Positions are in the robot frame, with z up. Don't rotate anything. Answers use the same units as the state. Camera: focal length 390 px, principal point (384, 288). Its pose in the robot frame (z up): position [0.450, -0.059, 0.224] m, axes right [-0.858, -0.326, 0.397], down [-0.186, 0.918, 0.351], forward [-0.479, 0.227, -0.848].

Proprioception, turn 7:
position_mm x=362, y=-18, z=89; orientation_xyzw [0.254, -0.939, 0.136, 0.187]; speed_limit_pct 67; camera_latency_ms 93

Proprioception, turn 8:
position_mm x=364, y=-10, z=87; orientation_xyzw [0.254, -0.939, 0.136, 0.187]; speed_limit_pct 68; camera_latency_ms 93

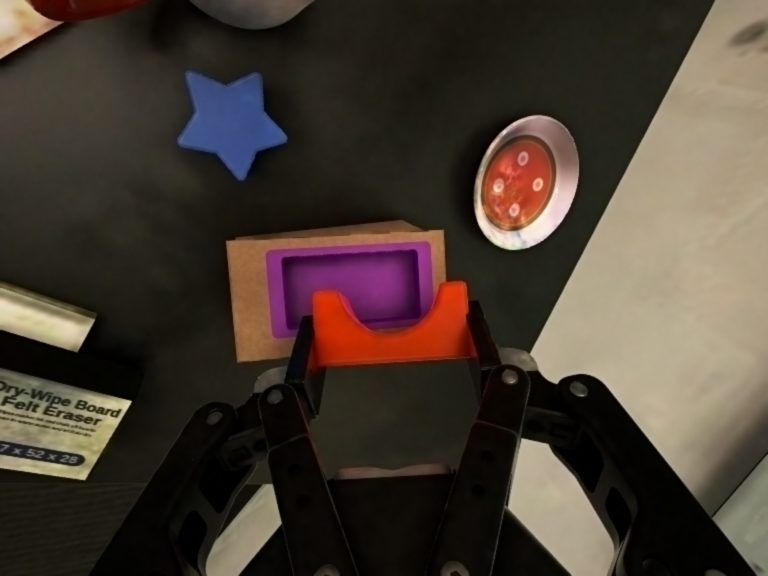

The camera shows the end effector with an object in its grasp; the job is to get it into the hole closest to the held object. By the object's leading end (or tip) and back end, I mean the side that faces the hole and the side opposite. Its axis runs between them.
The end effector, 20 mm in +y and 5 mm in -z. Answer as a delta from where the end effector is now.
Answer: x=0, y=20, z=-5
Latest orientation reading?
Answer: [0.254, -0.939, 0.136, 0.187]
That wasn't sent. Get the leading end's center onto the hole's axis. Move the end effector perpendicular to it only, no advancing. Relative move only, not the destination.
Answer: x=19, y=-11, z=-9
